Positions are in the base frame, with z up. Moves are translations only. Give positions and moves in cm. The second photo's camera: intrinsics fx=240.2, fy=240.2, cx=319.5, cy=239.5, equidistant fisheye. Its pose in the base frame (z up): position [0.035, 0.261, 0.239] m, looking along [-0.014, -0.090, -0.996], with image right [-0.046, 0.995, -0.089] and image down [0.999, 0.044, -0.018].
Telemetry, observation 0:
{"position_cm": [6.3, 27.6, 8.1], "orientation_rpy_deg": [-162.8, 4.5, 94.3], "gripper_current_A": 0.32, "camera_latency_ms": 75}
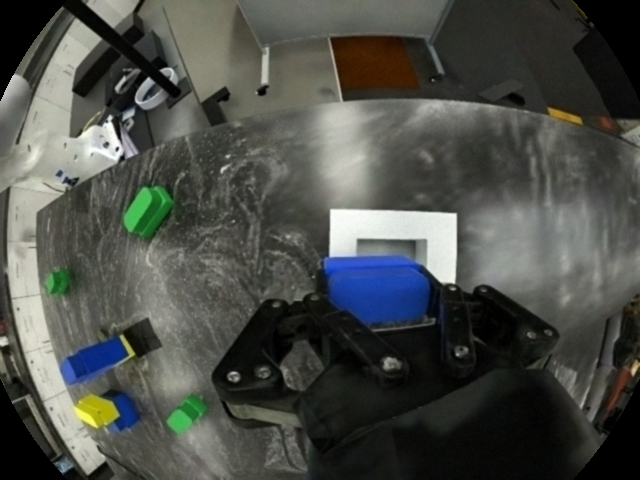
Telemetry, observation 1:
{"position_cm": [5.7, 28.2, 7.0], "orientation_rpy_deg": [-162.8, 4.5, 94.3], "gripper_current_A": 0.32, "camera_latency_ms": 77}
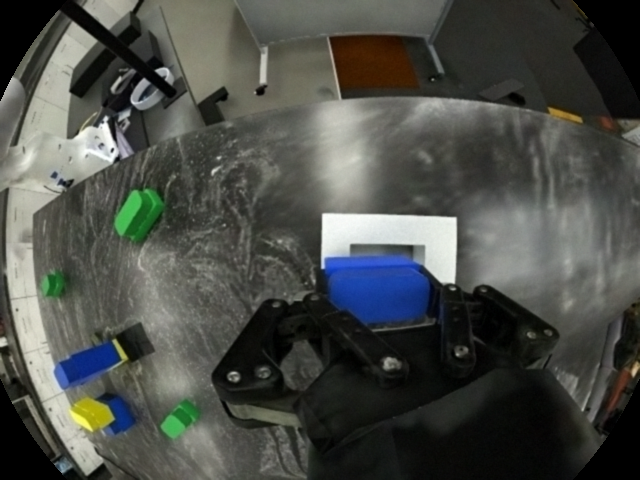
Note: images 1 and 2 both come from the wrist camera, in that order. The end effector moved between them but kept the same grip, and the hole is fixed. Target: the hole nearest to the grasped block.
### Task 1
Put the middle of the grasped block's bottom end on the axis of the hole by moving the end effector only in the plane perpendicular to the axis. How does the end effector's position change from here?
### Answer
[-1.0, 2.0, 0.0]
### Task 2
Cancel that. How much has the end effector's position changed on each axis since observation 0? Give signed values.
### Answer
[-0.6, 0.6, -1.1]
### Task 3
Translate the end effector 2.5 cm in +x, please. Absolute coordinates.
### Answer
[8.2, 28.2, 7.0]
